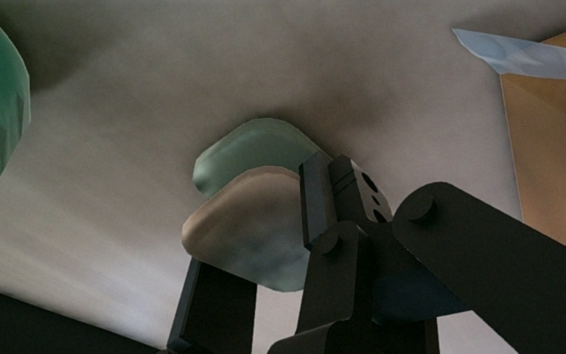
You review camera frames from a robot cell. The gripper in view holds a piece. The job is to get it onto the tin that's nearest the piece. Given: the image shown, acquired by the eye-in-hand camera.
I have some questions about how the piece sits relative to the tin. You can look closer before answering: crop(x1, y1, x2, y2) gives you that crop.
crop(150, 60, 440, 350)
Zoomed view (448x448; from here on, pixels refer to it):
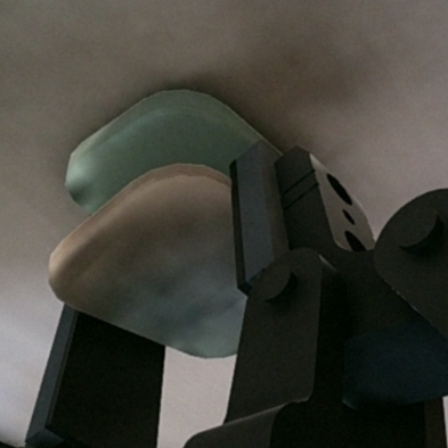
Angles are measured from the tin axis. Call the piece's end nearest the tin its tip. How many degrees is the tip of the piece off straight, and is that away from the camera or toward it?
6°, away from the camera
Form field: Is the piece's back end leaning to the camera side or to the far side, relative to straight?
The back end leans 6° to the camera side.
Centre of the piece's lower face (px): (200, 266)
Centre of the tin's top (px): (204, 212)
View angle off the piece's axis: 51°
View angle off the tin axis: 51°
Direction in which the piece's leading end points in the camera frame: [-0.19, -0.67, 0.72]
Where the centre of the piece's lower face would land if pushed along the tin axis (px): (204, 214)
